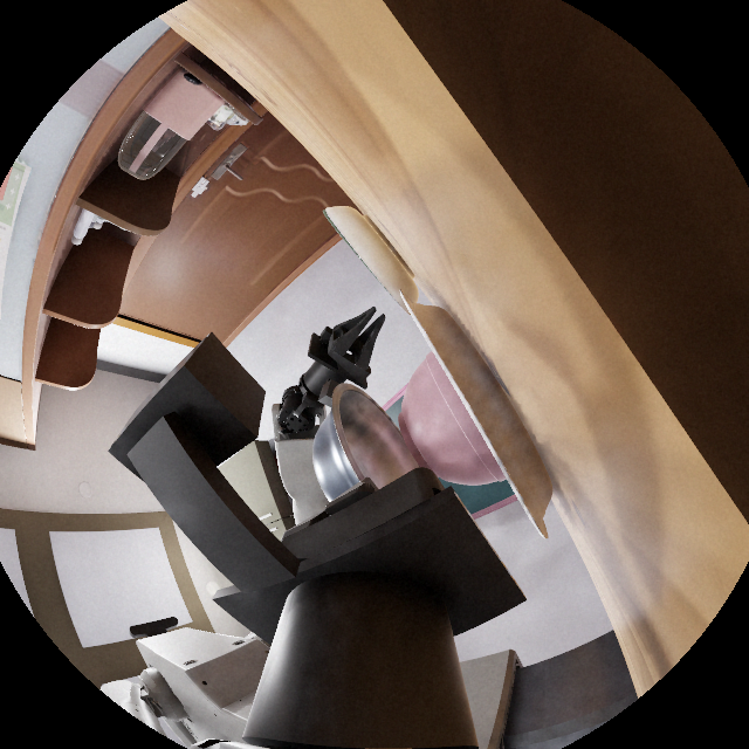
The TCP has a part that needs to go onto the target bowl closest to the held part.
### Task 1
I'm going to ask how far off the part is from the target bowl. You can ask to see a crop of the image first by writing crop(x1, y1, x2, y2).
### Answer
crop(270, 330, 510, 570)
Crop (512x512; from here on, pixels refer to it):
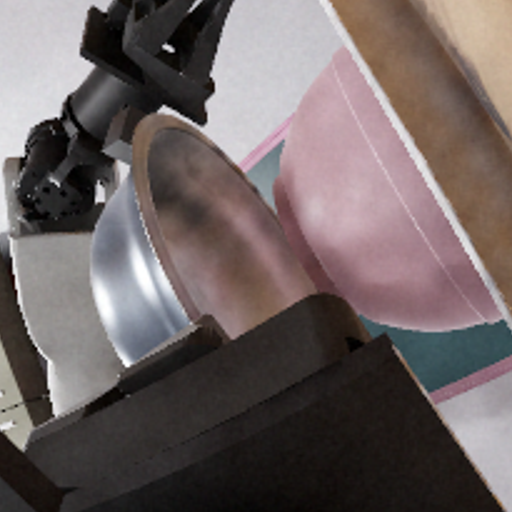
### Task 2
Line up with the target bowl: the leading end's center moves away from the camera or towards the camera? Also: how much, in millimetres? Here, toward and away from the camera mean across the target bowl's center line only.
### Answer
Unclear from this view: somewhere between 6 mm towards and 10 mm away. I'd look again from closer, or from another side.
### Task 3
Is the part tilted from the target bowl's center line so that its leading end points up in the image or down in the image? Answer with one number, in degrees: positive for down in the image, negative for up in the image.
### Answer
-2
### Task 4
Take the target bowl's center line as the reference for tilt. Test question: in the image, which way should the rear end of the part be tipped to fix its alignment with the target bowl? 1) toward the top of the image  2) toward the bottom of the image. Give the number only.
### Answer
1
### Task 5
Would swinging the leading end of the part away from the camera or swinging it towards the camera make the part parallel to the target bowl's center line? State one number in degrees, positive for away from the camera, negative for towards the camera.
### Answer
-4
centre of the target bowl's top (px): (319, 244)
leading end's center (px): (260, 268)
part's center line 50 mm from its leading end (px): (167, 322)
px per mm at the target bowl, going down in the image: 2.4
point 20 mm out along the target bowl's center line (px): (279, 267)
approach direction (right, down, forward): [0.79, -0.55, -0.29]
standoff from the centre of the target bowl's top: 25 mm
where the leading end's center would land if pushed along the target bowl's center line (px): (311, 239)
